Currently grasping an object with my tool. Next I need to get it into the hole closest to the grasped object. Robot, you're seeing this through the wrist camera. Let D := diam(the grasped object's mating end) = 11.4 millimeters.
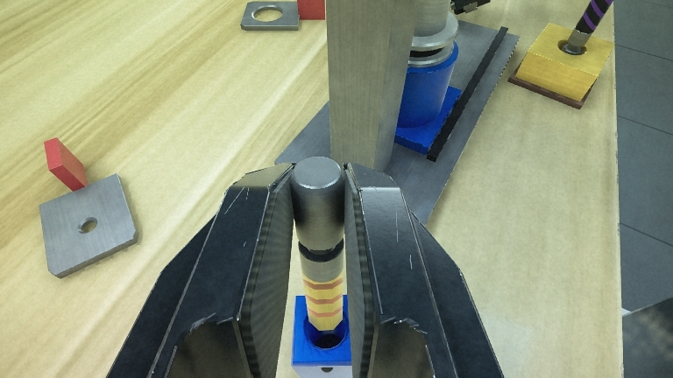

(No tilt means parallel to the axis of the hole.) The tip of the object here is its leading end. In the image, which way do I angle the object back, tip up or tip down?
Tip up
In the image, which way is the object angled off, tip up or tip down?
Tip down
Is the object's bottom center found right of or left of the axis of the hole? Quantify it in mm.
left, 0.1 mm
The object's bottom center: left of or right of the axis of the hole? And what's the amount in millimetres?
left, 0.1 mm
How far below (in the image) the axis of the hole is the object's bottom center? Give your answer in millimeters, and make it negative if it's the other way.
-3.1
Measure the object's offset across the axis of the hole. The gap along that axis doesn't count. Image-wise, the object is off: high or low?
High
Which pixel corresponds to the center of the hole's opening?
[326, 326]
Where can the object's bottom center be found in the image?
[325, 314]
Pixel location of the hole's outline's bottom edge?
[325, 349]
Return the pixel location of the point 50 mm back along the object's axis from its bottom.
[319, 220]
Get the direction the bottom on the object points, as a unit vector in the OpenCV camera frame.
[0.01, 0.71, 0.70]
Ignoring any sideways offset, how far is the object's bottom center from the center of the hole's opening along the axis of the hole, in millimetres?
Can't tell exactly from nearly end-on: about 0 to 6 mm. A look from the side would help.
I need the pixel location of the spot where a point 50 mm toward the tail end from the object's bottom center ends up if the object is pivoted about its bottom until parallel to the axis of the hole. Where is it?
[317, 253]
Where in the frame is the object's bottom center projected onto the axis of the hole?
[325, 323]
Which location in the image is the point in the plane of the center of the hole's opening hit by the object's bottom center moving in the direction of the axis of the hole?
[325, 317]
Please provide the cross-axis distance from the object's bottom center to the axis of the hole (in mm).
3.1 mm
